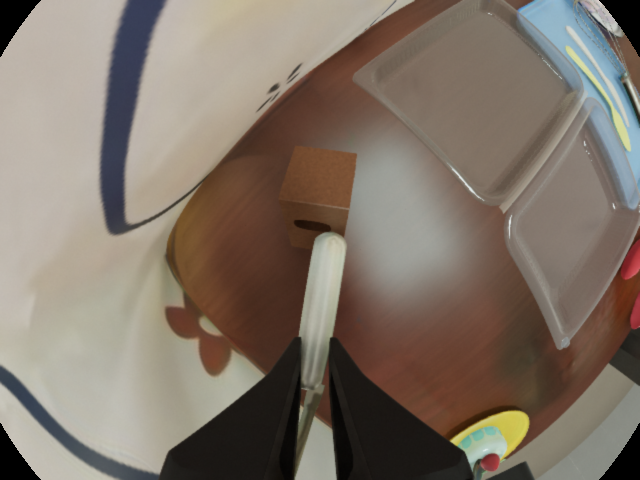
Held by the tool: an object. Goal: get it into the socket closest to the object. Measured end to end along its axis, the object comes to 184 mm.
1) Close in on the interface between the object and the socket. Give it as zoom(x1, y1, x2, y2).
zoom(270, 180, 410, 320)
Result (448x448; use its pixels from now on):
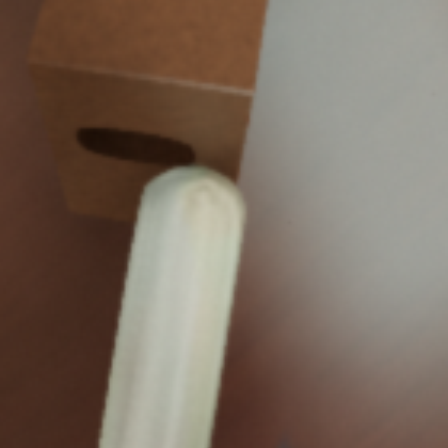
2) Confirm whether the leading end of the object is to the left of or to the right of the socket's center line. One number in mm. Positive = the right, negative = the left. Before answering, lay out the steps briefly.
Leading end at (199, 171), socket at (135, 147)
Gap along the axis ≈ 1.3 mm
Pushed straight in, it lands at (200, 165)
Its miss has a component of 67.6 px to the right
Scale that way ≈ 5.89 px/mm
Offset = 67.6 / 5.89 = 11.5 mm
=> 11.5
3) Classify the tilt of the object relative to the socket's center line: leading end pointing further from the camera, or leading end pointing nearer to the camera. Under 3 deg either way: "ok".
further
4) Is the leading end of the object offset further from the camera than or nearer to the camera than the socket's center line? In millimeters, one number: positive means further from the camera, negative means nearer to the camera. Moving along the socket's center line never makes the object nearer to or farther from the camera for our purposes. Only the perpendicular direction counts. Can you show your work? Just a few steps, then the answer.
Leading end at (199, 171), socket at (135, 147)
Gap along the axis ≈ 1.3 mm
Pushed straight in, it lands at (200, 165)
Its miss has a component of 4.8 px further from the camera
Scale that way ≈ 2.57 px/mm
Offset = 4.8 / 2.57 = 1.9 mm
=> 1.9
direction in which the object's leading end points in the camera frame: [0.16, -0.81, 0.57]
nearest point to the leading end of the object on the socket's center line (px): (133, 153)
